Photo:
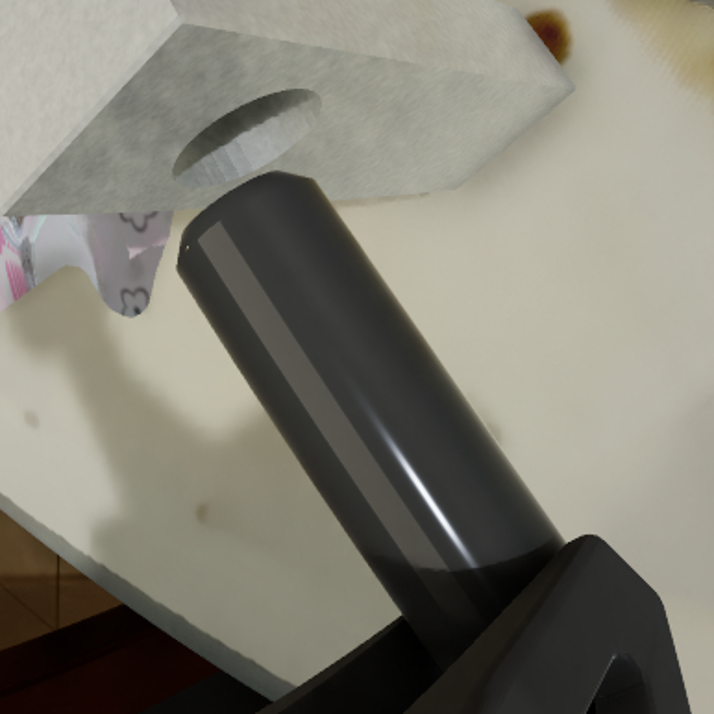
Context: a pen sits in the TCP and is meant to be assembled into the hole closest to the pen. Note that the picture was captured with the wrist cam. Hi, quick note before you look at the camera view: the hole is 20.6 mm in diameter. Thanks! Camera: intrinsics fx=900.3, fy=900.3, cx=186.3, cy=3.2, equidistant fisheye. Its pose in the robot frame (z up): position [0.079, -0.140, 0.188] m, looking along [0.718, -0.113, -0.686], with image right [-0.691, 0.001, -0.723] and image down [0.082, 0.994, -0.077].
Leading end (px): (233, 205)
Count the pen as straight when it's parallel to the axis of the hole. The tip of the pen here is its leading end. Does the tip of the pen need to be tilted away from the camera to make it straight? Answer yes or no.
yes
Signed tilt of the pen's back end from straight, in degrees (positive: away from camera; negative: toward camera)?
+6°
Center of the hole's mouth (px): (248, 140)
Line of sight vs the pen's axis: 77°
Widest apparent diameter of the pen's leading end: 142 px
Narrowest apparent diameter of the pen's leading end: 32 px
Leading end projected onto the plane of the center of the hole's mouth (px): (204, 153)
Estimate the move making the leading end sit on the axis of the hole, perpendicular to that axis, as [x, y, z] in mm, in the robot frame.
[-1.7, -1.3, -5.8]
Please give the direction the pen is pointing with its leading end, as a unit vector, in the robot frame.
[0.60, -0.79, 0.14]
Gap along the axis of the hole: 8 mm
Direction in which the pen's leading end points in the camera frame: [-0.52, -0.74, 0.43]
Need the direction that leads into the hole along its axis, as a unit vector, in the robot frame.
[0.61, -0.79, 0.00]
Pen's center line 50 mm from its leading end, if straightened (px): (443, 591)
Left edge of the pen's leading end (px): (173, 244)
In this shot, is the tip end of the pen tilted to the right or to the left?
It's tilted to the left.
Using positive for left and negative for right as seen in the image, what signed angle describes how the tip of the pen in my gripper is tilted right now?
5°
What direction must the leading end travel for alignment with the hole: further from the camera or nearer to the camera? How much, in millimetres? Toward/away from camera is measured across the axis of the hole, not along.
Further, 3 mm
